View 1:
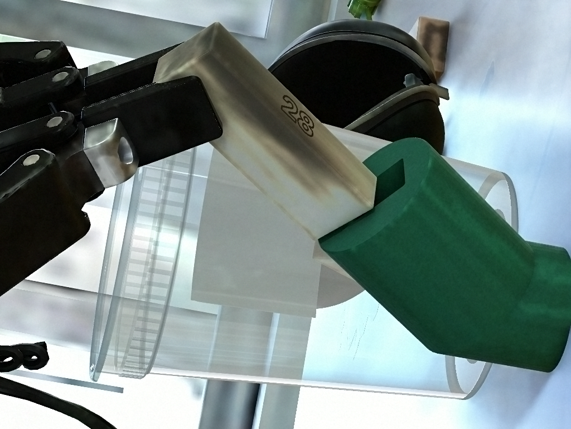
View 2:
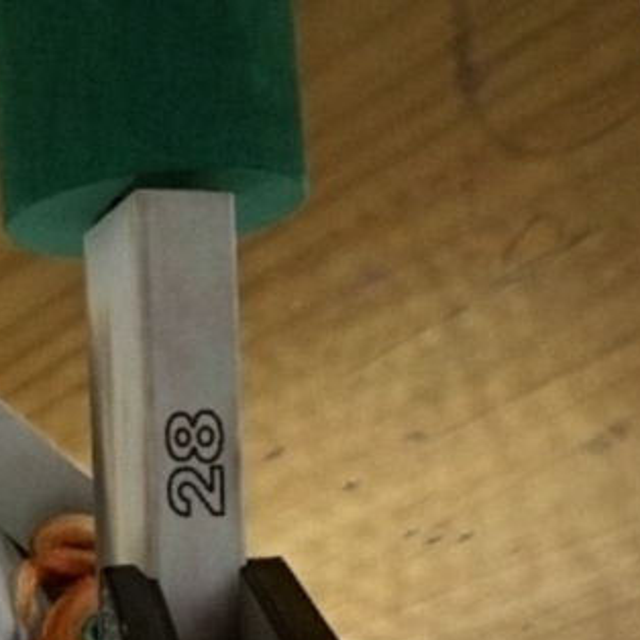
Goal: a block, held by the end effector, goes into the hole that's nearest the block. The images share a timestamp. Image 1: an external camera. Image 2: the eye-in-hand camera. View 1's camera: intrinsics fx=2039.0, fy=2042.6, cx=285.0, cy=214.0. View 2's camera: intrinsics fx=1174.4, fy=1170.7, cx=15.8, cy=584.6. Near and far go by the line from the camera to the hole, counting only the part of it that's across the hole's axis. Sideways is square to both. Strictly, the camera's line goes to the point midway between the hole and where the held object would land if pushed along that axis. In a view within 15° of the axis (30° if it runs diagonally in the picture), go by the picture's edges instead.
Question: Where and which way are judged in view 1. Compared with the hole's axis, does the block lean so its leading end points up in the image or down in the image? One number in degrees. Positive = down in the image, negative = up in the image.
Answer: 0
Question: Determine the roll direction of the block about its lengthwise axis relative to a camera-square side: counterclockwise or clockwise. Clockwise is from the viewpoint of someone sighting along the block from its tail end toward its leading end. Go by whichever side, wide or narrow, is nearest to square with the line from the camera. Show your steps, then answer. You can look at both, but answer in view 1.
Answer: Across its leading end, its midline runs from (316, 226) to (376, 192)
Square to the camera, that would run from (318, 238) to (373, 181)
So it's rolled about 33° clockwise
=> clockwise
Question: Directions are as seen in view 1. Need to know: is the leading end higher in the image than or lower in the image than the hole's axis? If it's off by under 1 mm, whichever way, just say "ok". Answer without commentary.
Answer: lower
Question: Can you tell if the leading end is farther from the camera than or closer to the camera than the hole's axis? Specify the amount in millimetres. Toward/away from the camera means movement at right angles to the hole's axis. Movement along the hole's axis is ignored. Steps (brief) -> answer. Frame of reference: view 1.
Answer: View 1: leading end at (346, 209), hole at (372, 193)
View 2: leading end at (154, 213), hole at (153, 218)
Let g be the gap along the axis, d the offset away from view 1's camera, and s the offset downward in view 1
s ≈ 9.4 mm
In view 1 it looks 2.5 mm out along the axis: 0.91 g + 0.43 d = 2.5
In view 2 it looks 0.2 mm across the axis (right is positive): 0.98 d - 0.19 s = 0.2
Solving: g = 1.8 mm, d = 2.0 mm
=> farther, 2.0 mm
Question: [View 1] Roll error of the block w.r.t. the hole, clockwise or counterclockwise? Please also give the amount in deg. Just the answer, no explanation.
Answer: clockwise, 11 degrees
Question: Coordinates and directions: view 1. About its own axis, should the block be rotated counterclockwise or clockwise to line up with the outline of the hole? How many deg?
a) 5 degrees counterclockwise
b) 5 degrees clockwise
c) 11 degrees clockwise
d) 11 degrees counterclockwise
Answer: d
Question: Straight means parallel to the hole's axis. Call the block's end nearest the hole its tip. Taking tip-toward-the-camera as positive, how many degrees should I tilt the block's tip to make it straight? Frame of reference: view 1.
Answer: 3 degrees
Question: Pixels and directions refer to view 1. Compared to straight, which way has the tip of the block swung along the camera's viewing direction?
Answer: Away from the camera
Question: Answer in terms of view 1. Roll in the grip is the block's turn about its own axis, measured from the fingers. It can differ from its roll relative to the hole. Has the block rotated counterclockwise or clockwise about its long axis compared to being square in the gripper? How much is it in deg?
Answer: clockwise, 12 degrees
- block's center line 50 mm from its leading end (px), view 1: (240, 108)
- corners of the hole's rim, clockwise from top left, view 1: (341, 203), (403, 157), (405, 184), (342, 230)
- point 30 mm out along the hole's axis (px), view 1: (309, 131)
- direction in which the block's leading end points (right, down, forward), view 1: [0.65, 0.61, 0.45]
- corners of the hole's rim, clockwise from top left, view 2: (114, 196), (222, 188), (187, 237), (93, 244)
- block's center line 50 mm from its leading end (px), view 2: (166, 554)
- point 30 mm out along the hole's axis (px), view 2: (170, 412)
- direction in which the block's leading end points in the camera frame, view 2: [-0.04, -1.00, -0.04]
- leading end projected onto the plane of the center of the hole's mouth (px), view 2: (153, 200)
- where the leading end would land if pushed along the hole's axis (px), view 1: (349, 213)
